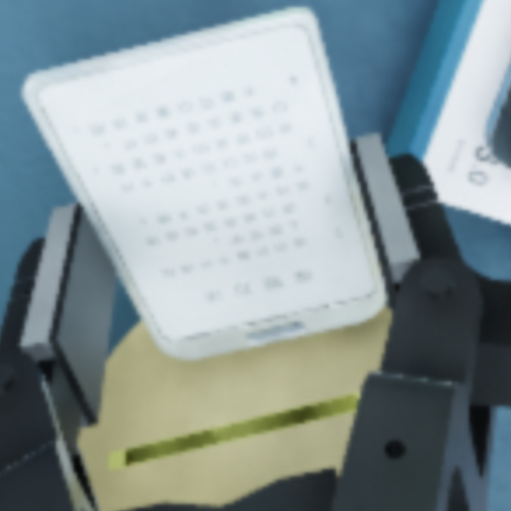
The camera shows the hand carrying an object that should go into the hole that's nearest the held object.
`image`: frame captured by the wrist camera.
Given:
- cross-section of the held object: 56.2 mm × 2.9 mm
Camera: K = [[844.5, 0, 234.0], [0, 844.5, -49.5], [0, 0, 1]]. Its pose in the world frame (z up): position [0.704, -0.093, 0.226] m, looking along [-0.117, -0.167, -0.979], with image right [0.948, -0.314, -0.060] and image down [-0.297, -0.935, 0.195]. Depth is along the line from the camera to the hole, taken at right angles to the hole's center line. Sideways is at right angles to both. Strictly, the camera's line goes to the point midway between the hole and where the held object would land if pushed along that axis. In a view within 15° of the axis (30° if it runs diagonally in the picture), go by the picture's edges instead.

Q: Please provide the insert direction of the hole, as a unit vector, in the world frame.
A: [0.00, -0.93, -0.36]
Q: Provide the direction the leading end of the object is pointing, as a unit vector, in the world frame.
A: [-0.07, -0.92, -0.39]
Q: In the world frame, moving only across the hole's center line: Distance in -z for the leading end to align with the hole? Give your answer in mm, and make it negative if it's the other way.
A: -17
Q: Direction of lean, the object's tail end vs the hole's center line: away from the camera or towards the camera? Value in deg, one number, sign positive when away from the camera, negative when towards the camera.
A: -3.0
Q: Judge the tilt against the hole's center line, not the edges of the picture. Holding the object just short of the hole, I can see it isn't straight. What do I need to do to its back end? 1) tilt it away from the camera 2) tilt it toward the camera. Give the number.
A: 1
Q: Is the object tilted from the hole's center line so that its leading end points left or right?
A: left
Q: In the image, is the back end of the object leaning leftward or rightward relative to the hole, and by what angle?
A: Rightward, 2.9°
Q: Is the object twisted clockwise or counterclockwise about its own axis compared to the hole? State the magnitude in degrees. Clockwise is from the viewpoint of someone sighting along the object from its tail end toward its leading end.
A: counterclockwise, 0.8°
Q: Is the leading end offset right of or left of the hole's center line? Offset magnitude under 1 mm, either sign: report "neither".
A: right
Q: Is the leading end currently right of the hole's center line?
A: yes
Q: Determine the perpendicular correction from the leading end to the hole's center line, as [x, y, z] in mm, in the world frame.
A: [-11.3, -6.7, 17.4]
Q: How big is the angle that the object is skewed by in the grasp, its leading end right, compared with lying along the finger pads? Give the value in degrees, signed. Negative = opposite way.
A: 0.3
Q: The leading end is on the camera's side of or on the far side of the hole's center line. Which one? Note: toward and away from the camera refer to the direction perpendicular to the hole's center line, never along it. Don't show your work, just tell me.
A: far side
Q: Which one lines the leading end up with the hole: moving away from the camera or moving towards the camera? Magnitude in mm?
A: towards, 13 mm
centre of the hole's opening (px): (241, 429)
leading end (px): (278, 336)
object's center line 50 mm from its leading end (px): (226, 203)
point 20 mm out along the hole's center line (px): (213, 381)
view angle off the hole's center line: 33.0°
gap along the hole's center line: 2 mm
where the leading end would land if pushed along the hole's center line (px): (281, 342)
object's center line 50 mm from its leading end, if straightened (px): (210, 202)
